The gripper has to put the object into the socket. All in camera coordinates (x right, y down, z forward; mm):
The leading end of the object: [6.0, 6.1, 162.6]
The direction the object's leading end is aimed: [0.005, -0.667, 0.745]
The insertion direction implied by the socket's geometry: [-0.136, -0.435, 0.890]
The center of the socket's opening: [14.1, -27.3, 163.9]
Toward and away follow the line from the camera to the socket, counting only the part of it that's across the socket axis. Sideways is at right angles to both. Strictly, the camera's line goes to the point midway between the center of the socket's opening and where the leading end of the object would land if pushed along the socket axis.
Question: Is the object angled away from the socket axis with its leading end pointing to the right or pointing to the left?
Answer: right
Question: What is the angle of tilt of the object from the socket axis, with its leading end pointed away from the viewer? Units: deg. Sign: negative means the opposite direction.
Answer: -11
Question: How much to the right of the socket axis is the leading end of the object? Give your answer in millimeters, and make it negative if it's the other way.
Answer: -22.2
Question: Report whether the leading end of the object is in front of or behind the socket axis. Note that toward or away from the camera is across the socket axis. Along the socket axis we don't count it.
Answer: behind
